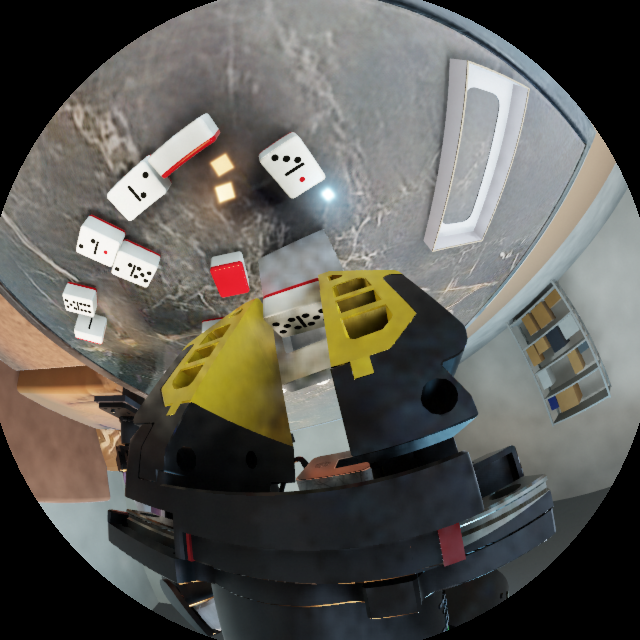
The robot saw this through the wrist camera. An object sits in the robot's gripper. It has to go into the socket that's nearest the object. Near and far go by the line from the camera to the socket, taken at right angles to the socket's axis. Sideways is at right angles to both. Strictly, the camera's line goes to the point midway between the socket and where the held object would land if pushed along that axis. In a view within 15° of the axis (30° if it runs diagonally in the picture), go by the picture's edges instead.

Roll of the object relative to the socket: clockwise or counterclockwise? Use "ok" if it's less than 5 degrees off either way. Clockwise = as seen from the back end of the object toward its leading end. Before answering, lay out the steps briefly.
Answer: Across its leading end, its midline runs from (282, 327) to (335, 312)
Matched to the socket, that would run from (282, 330) to (334, 309)
So it's rolled about 7° clockwise
Answer: clockwise

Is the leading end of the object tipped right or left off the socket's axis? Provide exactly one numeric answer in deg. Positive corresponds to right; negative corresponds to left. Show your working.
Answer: Leading end at (307, 320)
20 mm back along its center line: (292, 299)
If it were straight, that would be at (291, 300)
The difference has a component of 1.4 px right
At about 2.31 px/mm, that's 1.4 / 2.31 = 0.6 mm
Its back end leans asin(0.6 / 20) = 2° that way, so its leading end points left
Answer: -2

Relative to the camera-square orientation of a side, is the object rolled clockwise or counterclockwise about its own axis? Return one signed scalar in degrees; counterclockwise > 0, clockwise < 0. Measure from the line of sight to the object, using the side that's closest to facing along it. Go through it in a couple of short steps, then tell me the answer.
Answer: Across its leading end, its midline runs from (282, 327) to (335, 312)
Square to the camera, that would run from (284, 337) to (330, 303)
So it's rolled about 23° clockwise
Answer: -23

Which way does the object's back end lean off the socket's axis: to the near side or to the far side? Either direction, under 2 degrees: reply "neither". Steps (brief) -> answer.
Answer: If it were straight, the object would be seen about 34° from end-on
It's seen about 34° from end-on
Its back end leans 34 - 34 = 0°
Answer: neither

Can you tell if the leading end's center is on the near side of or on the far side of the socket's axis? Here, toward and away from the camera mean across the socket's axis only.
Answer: far side

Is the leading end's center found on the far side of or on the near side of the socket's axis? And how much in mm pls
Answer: 3.9 mm to the far side

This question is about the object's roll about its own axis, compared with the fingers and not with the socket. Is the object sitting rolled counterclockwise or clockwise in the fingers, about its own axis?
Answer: clockwise
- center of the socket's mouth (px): (312, 326)
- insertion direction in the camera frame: [0.31, 0.43, 0.85]
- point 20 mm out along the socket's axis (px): (296, 307)
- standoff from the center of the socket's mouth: 0.7 mm
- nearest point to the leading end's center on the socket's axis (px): (311, 325)
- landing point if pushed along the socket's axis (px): (308, 321)
